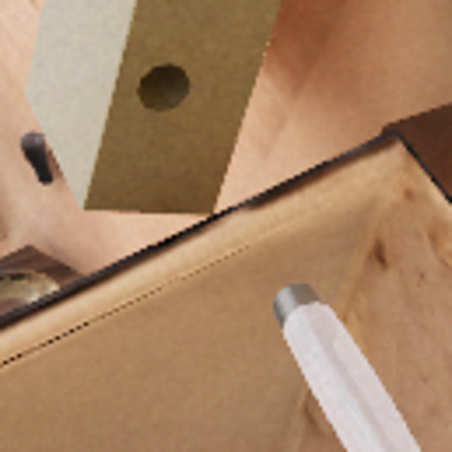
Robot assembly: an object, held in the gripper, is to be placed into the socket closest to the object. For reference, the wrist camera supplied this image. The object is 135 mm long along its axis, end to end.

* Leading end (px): (294, 301)
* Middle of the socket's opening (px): (164, 88)
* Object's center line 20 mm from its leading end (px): (334, 367)
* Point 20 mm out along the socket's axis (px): (196, 142)
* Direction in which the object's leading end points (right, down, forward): [-0.40, -0.66, 0.63]
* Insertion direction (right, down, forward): [-0.42, -0.70, 0.58]
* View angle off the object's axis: 42 degrees
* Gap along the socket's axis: 71 mm
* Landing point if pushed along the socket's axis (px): (168, 90)
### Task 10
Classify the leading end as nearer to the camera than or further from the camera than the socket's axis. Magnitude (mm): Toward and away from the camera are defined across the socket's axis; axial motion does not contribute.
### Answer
1 mm further
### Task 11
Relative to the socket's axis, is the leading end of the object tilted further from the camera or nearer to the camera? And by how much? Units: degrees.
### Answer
4 degrees further
